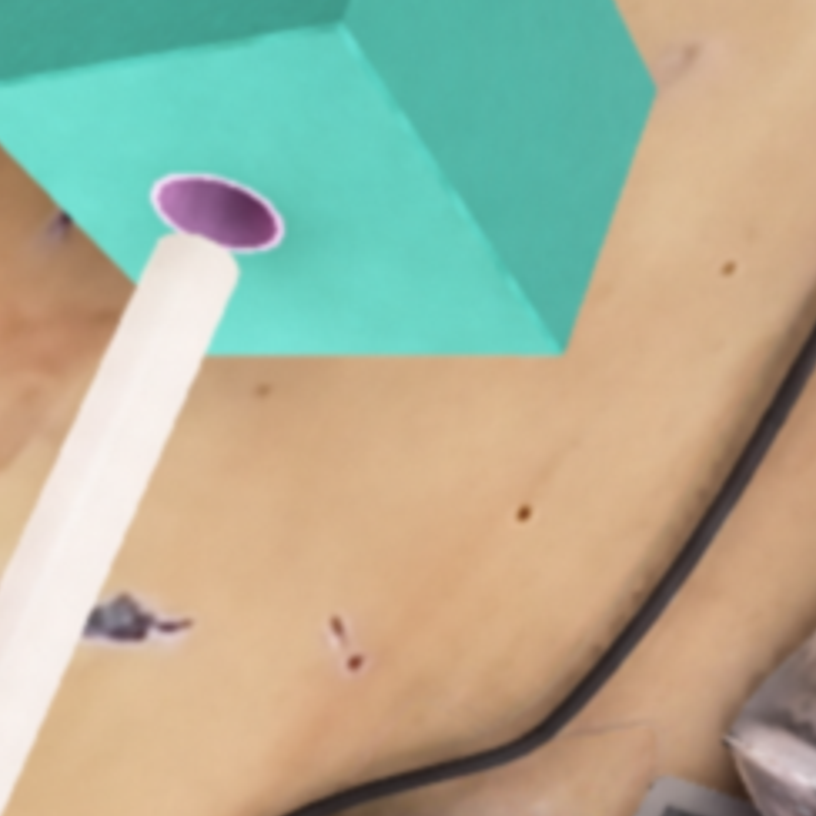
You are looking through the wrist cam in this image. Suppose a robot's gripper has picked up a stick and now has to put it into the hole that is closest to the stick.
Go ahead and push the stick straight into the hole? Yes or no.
No. Swing the stick's back end 6.1 degrees further from the camera, pivoting on its leading end. Then guide it straight in.
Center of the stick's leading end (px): (197, 260)
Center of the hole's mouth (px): (216, 214)
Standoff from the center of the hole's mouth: 6.9 mm
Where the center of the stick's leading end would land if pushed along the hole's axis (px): (216, 211)
